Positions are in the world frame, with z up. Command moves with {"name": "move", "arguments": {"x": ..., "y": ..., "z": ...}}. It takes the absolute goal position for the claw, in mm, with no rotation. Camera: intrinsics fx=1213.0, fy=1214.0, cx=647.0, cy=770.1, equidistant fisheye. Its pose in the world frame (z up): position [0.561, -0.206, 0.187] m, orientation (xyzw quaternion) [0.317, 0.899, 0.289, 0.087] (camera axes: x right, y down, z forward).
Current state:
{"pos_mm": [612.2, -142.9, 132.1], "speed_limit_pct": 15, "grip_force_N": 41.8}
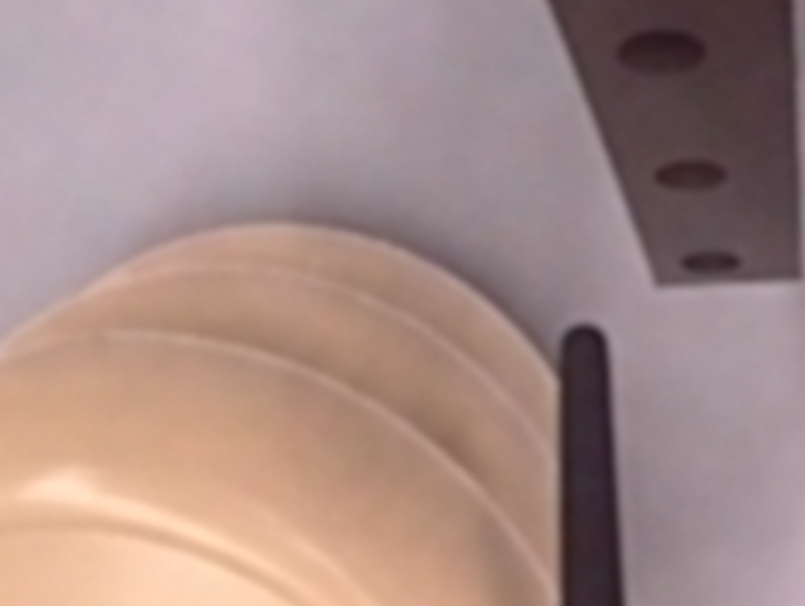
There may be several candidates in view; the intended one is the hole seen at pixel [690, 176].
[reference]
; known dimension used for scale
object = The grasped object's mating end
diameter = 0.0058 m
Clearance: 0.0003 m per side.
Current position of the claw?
[612.2, -142.9, 132.1]

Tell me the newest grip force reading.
41.8 N

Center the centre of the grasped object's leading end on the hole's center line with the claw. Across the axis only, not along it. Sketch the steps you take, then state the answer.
Now at [612.2, -142.9, 132.1]
Move by [-8.2, 4.9, 1.8]
x: 612.2 - 8.2 = 604.0
y: -142.9 + 4.9 = -138.0
z: 132.1 + 1.8 = 133.9
Answer: {"name": "move", "arguments": {"x": 604.0, "y": -138.0, "z": 133.9}}
